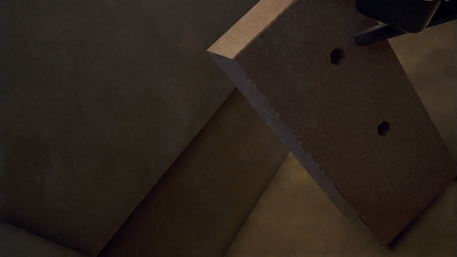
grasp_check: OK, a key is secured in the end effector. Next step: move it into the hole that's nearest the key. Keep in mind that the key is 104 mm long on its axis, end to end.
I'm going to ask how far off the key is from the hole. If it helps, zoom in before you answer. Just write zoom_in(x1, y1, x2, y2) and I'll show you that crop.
zoom_in(300, 0, 410, 110)
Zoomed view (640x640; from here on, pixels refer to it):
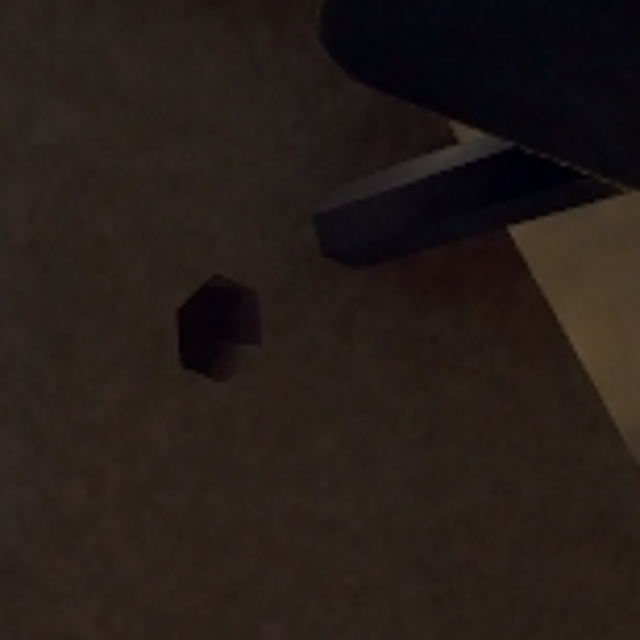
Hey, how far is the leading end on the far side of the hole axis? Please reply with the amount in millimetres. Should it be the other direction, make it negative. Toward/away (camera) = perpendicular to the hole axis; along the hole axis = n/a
6.1
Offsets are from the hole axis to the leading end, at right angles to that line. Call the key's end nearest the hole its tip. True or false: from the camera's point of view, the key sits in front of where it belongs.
False
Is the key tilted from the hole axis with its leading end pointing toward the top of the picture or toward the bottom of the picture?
Down
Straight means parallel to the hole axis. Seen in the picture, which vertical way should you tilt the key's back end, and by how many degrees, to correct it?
Down, 13°
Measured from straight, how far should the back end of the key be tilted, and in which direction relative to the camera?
6°, away from the camera
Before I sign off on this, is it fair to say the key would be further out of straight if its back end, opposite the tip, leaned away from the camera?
No
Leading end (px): [346, 228]
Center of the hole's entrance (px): [219, 329]
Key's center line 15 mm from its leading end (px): [501, 179]
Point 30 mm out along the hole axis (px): [558, 388]
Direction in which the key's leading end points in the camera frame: [-0.25, -0.05, 0.97]
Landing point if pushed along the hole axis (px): [321, 226]
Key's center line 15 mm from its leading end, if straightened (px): [513, 243]
